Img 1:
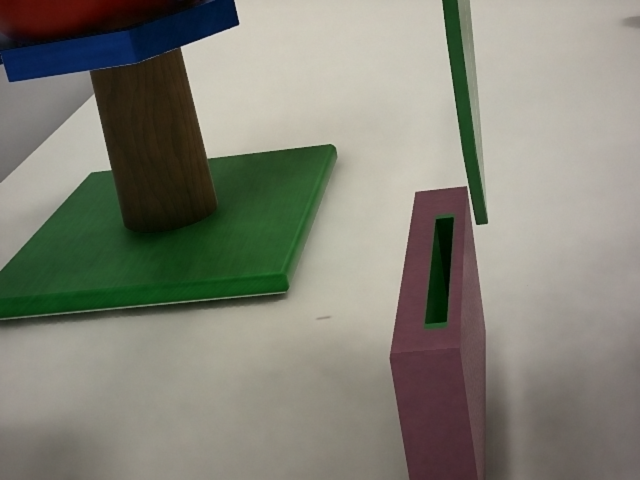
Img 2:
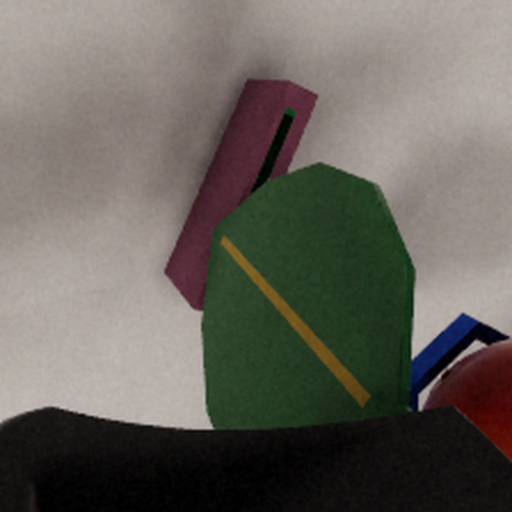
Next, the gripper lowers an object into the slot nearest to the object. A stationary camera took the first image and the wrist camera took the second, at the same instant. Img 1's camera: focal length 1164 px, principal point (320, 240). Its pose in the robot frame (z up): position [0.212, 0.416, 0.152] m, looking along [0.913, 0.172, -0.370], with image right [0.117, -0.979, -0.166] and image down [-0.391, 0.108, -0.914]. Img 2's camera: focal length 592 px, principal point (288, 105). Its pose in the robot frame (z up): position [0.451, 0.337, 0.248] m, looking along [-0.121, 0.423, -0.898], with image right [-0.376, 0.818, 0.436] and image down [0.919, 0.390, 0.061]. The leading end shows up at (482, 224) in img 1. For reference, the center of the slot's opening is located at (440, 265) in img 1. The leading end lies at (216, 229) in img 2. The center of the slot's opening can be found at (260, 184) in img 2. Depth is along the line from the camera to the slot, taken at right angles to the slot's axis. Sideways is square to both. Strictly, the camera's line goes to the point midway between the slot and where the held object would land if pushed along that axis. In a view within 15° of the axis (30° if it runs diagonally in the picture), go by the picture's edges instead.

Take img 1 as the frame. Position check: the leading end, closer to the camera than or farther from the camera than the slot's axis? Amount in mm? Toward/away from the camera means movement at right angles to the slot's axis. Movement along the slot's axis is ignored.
20.4 mm farther

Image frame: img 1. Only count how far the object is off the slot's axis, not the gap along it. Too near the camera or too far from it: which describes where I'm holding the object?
Too far from it.

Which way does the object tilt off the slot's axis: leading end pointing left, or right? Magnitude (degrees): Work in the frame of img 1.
1 degree left

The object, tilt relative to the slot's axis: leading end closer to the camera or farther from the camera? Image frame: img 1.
Closer

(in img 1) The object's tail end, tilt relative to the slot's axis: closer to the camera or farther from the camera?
Farther
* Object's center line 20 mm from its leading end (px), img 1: (473, 144)
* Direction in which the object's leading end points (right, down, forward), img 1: [0.14, 0.94, 0.30]
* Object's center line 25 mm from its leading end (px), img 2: (238, 253)
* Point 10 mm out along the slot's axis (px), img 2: (270, 189)
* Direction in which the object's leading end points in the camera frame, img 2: [-0.39, -0.13, 0.91]
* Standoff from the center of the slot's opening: 0.3 mm
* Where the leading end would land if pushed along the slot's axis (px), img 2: (216, 229)
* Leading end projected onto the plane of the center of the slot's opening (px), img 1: (482, 225)

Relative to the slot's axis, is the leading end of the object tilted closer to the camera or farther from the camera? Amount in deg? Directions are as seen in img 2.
0 degrees
